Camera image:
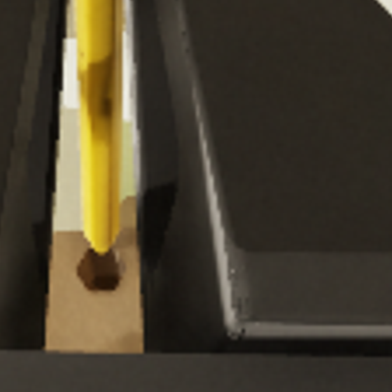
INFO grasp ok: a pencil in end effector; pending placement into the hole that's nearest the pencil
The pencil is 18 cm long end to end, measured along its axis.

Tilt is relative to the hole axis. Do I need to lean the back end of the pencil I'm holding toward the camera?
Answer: No.
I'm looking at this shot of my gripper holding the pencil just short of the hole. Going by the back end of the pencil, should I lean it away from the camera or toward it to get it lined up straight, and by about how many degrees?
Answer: Away from the camera, 2°
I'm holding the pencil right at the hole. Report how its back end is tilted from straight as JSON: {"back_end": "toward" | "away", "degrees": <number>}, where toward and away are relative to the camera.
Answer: {"back_end": "toward", "degrees": 2}
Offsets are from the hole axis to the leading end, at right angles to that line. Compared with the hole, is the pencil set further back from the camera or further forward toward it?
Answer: Further back
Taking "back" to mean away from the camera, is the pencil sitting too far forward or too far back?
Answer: too far back
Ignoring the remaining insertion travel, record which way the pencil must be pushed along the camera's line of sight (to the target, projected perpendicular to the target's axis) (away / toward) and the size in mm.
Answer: Toward, 4.5 mm
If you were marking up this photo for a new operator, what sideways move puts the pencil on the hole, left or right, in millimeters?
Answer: Left, 1.2 mm
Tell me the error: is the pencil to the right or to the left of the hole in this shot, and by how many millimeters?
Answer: To the right, 1.2 millimeters
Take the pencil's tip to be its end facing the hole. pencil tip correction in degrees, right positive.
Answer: 6
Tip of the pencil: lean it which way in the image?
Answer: Right
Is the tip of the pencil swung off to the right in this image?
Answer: No.
